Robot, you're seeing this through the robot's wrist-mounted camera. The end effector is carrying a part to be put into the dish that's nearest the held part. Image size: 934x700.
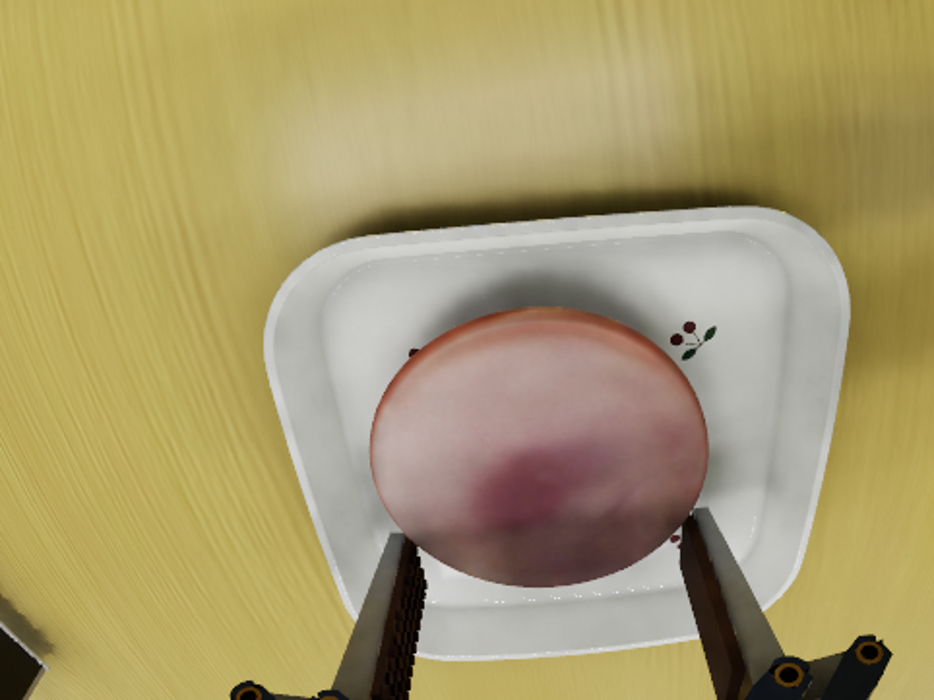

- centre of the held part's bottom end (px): (541, 464)

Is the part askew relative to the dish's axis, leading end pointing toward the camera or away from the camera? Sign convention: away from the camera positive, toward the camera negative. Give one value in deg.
0.0
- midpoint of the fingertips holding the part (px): (549, 527)
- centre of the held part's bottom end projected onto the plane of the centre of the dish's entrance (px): (540, 452)
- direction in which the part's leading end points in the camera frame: [0.00, -0.32, 0.95]

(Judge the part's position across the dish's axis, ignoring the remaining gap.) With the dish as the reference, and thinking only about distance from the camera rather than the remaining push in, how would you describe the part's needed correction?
Further from the camera

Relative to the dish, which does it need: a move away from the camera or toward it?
away
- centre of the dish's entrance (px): (572, 494)

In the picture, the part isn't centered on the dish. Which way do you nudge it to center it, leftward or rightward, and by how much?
Rightward, 7.3 mm

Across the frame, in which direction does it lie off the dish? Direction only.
left
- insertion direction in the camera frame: [-0.01, -0.32, 0.95]
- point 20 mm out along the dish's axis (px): (579, 544)
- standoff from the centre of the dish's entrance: 5.3 mm
